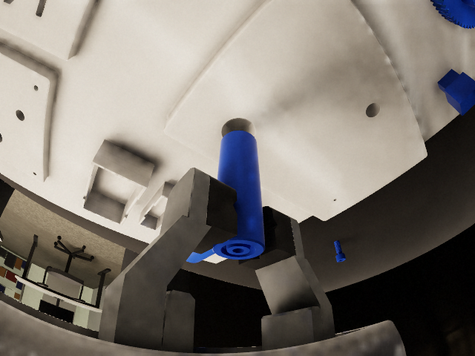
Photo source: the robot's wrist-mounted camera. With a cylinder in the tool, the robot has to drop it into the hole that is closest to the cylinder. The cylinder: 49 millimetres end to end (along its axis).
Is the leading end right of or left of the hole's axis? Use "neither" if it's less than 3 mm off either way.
neither
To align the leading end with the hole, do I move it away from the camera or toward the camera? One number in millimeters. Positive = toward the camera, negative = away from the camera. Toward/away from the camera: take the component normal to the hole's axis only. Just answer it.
-4
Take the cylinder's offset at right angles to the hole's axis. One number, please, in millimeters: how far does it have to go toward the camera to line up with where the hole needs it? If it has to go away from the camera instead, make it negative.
-4 mm
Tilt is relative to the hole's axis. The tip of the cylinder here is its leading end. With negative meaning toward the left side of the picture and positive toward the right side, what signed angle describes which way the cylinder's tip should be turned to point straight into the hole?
-2°
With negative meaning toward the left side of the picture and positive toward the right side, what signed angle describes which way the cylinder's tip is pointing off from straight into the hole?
+2°
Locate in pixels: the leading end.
(238, 144)
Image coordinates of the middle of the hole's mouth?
(238, 132)
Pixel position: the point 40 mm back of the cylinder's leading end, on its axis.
(238, 224)
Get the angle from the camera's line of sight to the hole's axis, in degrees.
36°
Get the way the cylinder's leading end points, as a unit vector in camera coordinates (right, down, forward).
[0.01, -0.74, 0.67]
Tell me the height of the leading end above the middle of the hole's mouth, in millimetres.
14 mm
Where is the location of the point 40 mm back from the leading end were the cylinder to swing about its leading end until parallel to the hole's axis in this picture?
(242, 224)
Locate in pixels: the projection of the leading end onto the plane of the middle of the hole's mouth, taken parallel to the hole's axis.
(237, 126)
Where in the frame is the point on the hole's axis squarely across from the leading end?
(239, 150)
